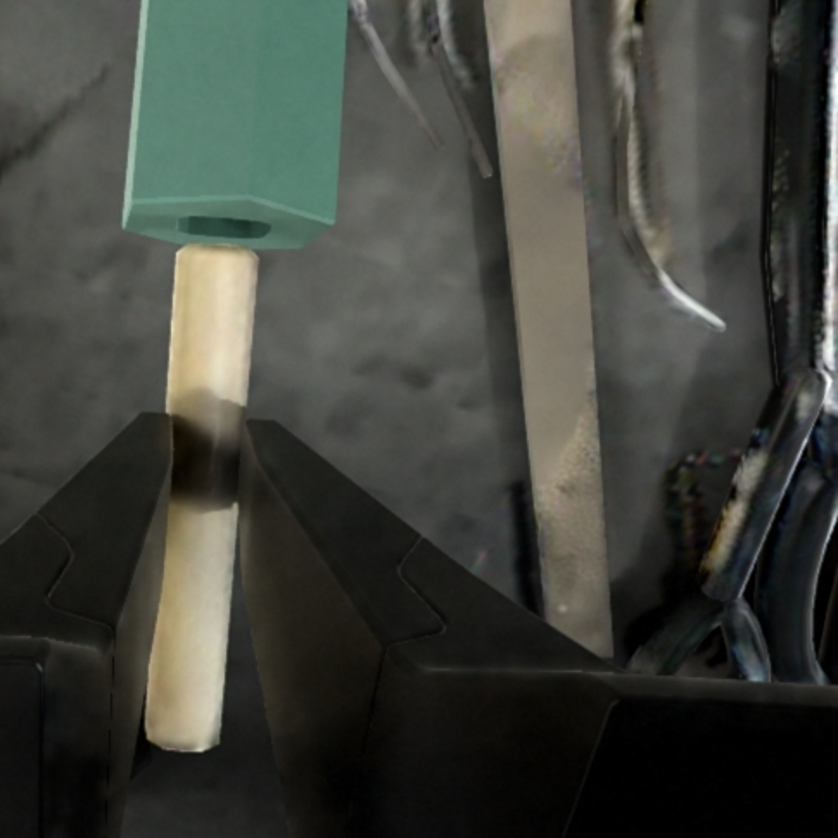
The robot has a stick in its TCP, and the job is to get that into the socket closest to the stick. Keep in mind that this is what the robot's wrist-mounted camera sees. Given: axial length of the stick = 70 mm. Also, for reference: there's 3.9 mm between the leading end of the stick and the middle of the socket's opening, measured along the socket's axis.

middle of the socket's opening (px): (222, 228)
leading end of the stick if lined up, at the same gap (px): (220, 255)
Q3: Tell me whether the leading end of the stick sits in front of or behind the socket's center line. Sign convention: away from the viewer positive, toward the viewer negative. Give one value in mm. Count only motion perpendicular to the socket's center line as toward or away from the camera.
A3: -6
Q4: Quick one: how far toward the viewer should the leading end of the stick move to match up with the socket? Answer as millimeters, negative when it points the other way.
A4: -6
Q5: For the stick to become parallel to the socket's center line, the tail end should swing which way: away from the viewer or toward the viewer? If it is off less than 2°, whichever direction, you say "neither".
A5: toward
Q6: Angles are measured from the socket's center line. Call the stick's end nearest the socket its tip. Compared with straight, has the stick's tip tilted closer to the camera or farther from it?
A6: Closer to the camera.
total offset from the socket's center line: 6 mm
